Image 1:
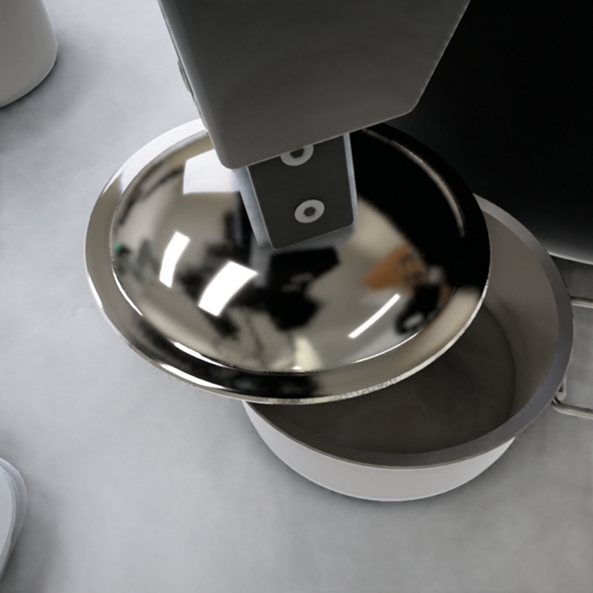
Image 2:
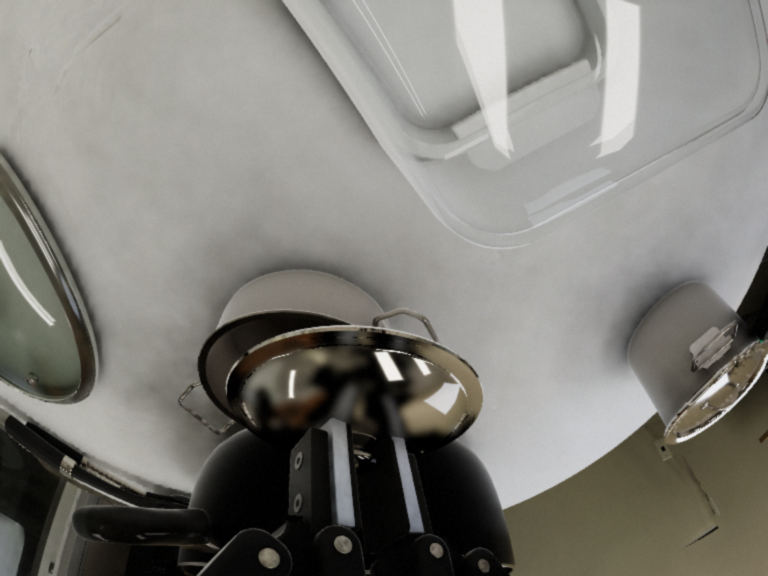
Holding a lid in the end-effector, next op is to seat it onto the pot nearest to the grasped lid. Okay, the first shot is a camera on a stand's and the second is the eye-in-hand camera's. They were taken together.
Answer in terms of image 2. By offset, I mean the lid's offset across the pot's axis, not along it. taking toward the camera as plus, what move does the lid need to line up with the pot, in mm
-13 mm
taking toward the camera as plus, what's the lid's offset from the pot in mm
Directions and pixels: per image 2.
+13 mm
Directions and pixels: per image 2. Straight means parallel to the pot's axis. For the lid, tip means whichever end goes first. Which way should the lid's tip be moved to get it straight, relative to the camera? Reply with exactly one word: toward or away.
away
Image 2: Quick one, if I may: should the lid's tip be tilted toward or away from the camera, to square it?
Away
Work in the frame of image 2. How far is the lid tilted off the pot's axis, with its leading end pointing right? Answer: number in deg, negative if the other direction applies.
1
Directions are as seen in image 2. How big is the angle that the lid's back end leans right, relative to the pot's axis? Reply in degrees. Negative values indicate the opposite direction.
-1
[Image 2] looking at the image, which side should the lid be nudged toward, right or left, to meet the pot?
left
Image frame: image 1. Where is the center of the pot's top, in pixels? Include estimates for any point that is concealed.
(388, 296)
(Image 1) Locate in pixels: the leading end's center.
(289, 232)
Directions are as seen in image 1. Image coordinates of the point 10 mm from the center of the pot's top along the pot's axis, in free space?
(391, 271)
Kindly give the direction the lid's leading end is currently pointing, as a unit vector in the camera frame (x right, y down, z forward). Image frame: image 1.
[-0.02, 0.62, 0.79]
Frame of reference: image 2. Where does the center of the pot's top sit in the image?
(299, 392)
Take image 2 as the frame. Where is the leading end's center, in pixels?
(354, 410)
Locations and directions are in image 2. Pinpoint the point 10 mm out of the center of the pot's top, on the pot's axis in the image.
(296, 411)
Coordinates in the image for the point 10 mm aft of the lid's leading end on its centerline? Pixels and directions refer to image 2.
(353, 433)
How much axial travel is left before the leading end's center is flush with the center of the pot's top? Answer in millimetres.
16 mm
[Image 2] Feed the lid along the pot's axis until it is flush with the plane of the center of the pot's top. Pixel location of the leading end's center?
(353, 378)
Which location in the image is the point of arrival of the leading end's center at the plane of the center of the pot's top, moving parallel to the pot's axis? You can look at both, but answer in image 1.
(292, 273)
